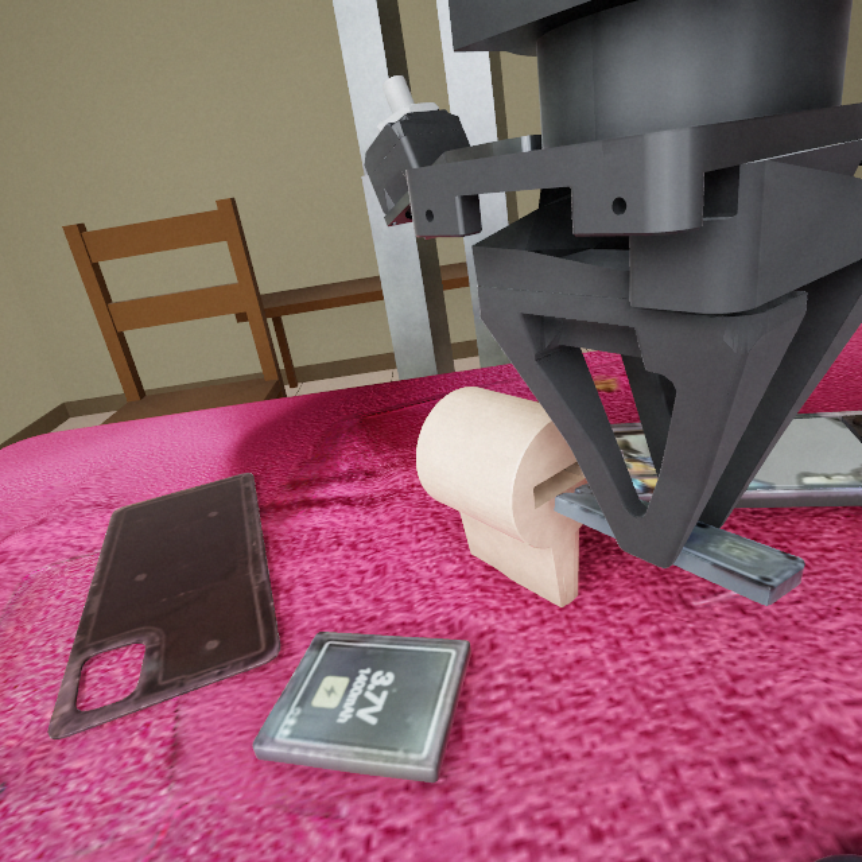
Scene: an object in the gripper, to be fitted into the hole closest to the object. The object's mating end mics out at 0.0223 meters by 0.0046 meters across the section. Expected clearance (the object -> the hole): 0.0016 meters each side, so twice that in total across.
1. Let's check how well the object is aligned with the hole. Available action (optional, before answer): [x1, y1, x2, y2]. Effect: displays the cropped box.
[470, 300, 840, 670]
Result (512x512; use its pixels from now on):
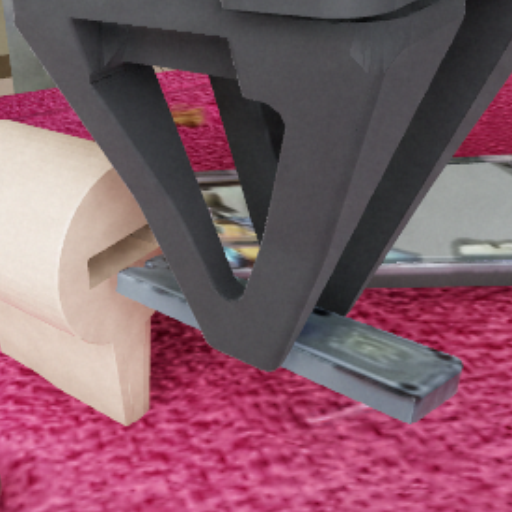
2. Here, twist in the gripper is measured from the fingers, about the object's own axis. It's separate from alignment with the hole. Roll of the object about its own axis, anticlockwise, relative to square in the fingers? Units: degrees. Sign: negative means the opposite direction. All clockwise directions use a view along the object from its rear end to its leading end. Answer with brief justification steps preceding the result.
Across its leading end, its midline runs from (139, 278) to (141, 259)
Square in the fingers, that would run from (140, 277) to (139, 260)
So it's rolled about 11° clockwise
=> -11
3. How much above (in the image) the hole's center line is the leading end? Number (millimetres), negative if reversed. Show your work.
Leading end at (140, 269), hole at (126, 251)
Gap along the axis ≈ 4.1 mm
Pushed straight in, it lands at (126, 263)
Its miss has a component of 11.3 px toward the bottom of the picture
Scale that way ≈ 4.35 px/mm
Offset = 11.3 / 4.35 = 2.6 mm
=> -2.6
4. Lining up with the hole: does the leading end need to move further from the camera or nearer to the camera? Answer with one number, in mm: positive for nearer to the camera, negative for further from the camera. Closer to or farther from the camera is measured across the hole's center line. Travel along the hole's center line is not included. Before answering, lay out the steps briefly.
Leading end at (140, 269), hole at (126, 251)
Gap along the axis ≈ 4.1 mm
Pushed straight in, it lands at (126, 263)
Its miss has a component of 3.9 px further from the camera
Scale that way ≈ 2.62 px/mm
Offset = 3.9 / 2.62 = 1.5 mm
=> 1.5
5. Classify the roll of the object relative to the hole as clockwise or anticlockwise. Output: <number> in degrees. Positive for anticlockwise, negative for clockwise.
-13
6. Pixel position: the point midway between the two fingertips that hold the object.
(278, 331)
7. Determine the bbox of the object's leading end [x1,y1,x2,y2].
[112, 251, 166, 287]
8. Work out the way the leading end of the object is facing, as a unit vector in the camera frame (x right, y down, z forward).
[-0.62, -0.24, 0.75]
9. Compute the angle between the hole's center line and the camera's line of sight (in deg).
54
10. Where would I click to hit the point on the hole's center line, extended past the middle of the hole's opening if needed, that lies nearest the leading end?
(140, 257)
